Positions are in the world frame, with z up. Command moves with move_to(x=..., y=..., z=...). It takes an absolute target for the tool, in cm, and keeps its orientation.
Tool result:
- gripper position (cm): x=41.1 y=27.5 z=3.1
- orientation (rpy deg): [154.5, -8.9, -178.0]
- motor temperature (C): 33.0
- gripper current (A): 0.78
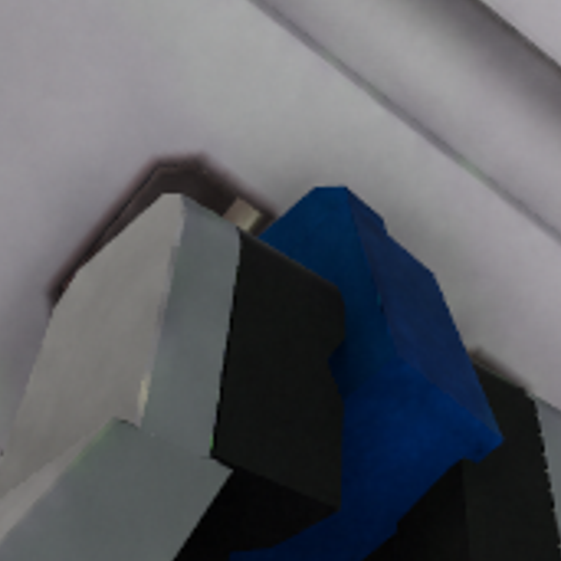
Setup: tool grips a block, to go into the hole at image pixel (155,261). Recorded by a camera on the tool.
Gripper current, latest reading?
0.78 A
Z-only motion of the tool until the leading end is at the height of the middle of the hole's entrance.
move_to(x=41.1, y=27.5, z=2.7)
